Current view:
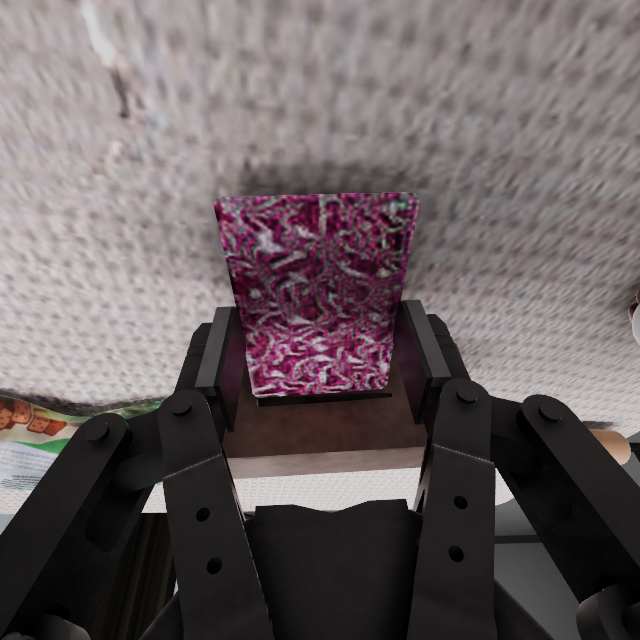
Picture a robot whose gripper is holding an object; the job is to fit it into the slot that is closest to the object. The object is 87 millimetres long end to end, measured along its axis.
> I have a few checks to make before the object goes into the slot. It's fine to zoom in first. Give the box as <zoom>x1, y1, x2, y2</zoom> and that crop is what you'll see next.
<zoom>190, 110, 520, 440</zoom>
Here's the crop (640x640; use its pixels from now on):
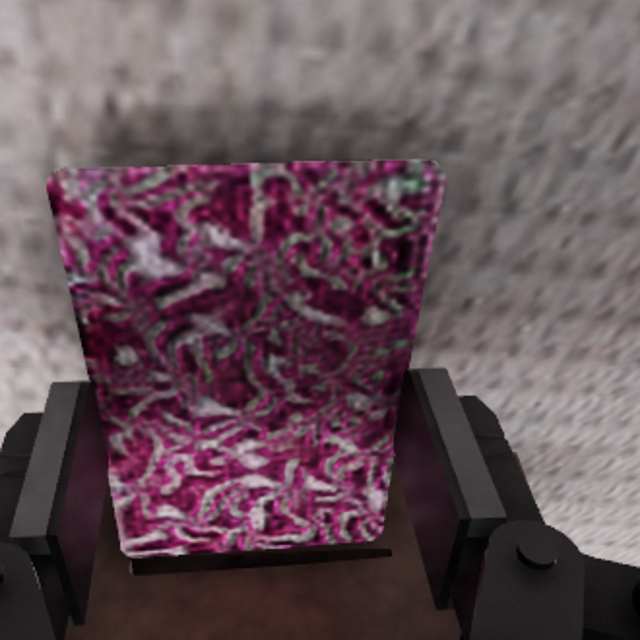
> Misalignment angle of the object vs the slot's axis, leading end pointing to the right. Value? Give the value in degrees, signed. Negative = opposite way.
3
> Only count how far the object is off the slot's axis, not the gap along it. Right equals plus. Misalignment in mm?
-2 mm
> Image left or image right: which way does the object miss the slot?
Image left
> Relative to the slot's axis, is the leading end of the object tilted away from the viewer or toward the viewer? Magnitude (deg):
toward, 9 deg
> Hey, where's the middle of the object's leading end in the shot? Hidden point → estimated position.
(253, 549)
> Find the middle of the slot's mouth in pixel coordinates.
(262, 561)
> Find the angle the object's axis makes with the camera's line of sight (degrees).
38 deg
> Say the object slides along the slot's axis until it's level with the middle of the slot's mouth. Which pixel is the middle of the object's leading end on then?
(252, 561)
